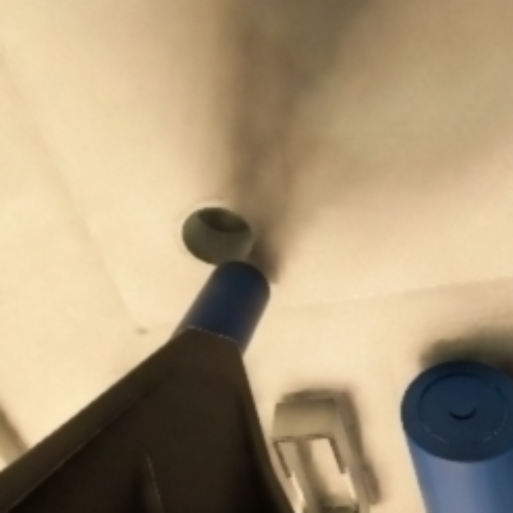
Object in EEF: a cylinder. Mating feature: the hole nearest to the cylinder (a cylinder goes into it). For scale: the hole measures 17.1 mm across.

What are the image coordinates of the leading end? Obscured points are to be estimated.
[240, 287]

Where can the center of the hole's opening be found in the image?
[217, 237]

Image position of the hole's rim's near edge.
[224, 208]

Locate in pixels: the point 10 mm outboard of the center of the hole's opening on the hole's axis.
[209, 263]

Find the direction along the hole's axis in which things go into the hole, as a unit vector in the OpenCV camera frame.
[0.12, -0.49, 0.87]

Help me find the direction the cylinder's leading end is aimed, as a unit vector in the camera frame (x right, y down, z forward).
[0.27, -0.35, 0.90]

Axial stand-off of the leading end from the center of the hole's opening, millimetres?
3.4 mm

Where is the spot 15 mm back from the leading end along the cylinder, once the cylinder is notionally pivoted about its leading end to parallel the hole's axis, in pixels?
[230, 332]

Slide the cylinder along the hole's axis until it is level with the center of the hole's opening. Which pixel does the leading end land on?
[242, 278]

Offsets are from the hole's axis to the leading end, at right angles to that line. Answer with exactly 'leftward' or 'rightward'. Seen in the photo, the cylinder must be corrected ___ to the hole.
leftward

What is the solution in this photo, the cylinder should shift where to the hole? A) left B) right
A

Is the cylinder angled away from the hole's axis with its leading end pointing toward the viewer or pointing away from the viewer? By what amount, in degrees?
Away, 6°

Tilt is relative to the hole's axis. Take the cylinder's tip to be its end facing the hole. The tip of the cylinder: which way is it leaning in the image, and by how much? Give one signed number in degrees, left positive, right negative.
-10°

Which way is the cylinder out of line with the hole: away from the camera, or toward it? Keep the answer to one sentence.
It is out of line away from the camera.

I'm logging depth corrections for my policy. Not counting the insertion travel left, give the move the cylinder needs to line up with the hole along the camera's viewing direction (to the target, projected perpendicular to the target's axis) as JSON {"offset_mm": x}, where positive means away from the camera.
{"offset_mm": -10.5}

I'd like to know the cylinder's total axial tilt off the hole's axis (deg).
12°
